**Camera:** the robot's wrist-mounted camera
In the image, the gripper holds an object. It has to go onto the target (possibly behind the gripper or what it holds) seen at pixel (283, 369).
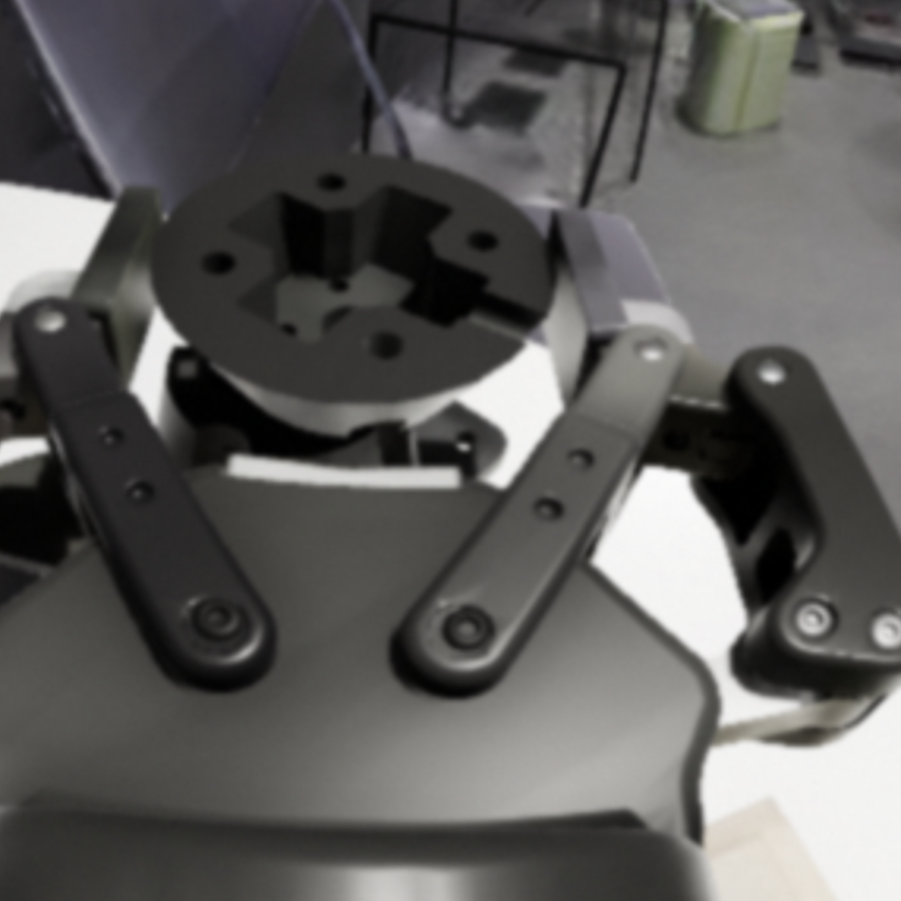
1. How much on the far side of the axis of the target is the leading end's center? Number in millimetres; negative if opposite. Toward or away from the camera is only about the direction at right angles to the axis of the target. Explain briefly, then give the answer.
Leading end at (349, 349), target at (283, 369)
Gap along the axis ≈ 4.1 mm
Pushed straight on, it lands at (348, 363)
Its miss has a component of 8.4 px farther from the camera
Scale that way ≈ 3.35 px/mm
Offset = 8.4 / 3.35 = 2.5 mm
Final answer: 2.5
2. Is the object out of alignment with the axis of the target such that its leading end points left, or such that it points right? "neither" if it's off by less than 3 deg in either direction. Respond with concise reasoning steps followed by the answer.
Leading end at (349, 349)
20 mm back along its center line: (352, 273)
If it were straight, that would be at (353, 271)
The difference has a component of 0.9 px left
At about 5.38 px/mm, that's 0.9 / 5.38 = 0.2 mm
Its top leans asin(0.2 / 20) = 1° that way, so its leading end points right
Final answer: neither
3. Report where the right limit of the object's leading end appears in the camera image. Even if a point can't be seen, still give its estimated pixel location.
(469, 349)
